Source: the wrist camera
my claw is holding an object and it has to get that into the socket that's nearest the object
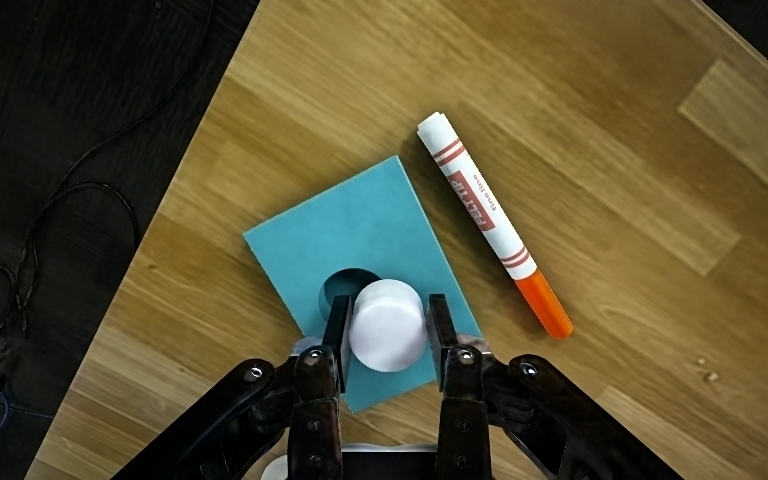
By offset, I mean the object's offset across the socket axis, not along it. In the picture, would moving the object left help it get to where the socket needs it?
Yes
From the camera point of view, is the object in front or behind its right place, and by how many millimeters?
Behind, 2 mm
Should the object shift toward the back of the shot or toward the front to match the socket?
Toward the front
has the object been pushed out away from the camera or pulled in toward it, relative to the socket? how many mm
pushed out away from the camera, 2 mm
